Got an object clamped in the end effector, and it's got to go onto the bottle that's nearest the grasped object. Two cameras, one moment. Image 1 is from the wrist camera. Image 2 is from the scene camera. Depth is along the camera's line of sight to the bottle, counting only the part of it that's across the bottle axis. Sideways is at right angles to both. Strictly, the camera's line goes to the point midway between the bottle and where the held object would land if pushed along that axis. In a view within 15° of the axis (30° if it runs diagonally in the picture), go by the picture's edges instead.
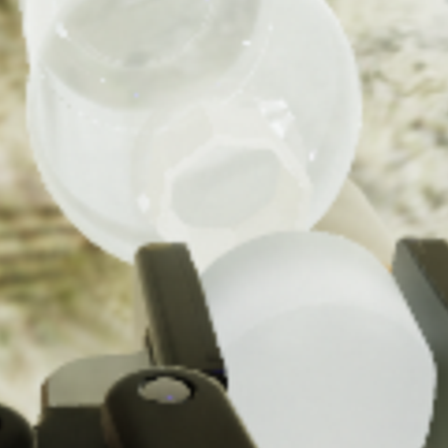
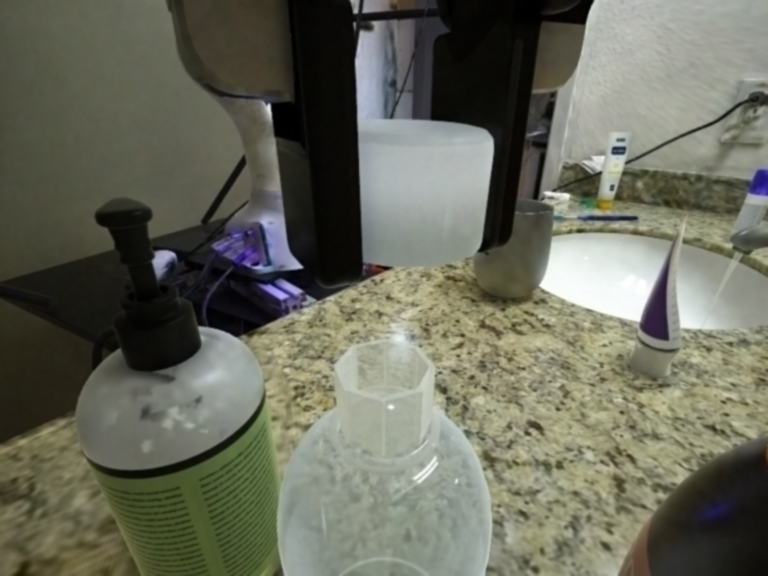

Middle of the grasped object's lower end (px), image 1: (288, 331)
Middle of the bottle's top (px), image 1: (235, 208)
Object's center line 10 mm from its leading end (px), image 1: (303, 372)
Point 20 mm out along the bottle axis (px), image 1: (258, 262)
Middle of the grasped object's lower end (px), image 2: (403, 235)
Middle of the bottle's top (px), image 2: (384, 366)
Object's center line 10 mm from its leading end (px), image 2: (406, 182)
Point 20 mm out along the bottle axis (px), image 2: (385, 289)
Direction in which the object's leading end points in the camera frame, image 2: [-0.02, 0.88, 0.48]
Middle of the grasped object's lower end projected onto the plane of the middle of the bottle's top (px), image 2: (400, 374)
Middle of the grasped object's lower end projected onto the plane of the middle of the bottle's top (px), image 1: (245, 233)
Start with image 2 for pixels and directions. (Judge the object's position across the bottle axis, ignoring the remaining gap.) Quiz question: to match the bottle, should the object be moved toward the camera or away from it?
Away from it
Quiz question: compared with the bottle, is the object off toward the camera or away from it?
Toward it
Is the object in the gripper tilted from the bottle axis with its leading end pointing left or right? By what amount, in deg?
1 deg left
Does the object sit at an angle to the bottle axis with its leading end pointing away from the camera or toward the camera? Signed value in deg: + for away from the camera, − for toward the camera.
3
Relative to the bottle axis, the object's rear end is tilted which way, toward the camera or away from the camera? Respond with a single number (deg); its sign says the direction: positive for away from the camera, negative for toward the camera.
-3
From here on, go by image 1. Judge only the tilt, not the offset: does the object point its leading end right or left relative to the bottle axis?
Right
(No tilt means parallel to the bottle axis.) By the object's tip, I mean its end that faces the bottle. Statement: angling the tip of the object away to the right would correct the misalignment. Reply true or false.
false
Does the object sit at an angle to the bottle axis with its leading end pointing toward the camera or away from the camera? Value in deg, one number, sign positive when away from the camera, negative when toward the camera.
-3
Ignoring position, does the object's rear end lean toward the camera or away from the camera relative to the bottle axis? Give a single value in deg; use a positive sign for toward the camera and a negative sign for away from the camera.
-3
